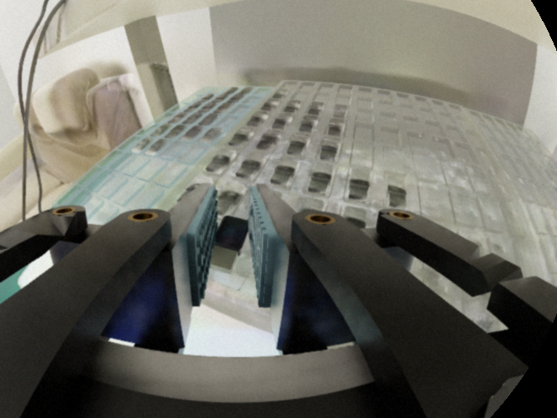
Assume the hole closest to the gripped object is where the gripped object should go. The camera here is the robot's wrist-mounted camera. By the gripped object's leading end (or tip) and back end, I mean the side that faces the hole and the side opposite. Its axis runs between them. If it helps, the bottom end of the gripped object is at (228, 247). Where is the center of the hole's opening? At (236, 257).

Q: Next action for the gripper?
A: Tilt the gripped object's back end 9.1° left and 3.8° farther from the camera, pivoting on its leading end. Roll it 9.4° clockwise, as seen from its back end. Move the gripped object 2.3 mm right. Then guide it straight in.

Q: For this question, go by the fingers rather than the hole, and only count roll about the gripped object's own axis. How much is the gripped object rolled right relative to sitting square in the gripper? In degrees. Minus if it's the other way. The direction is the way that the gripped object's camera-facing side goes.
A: -17.7

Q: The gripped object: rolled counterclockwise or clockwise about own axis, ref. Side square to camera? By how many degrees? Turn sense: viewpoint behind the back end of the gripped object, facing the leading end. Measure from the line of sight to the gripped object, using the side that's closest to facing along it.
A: 21.0° clockwise

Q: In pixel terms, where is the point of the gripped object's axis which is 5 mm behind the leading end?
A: (228, 241)

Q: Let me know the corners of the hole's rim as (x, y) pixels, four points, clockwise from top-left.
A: (235, 228), (266, 237), (238, 291), (204, 277)

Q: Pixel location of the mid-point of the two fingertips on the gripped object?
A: (233, 209)

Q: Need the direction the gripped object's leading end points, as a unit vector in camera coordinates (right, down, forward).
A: [-0.01, 0.75, 0.66]

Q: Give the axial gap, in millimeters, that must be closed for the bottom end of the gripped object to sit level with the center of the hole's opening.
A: 12.6 mm

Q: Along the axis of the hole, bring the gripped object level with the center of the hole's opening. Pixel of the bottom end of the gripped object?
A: (233, 260)
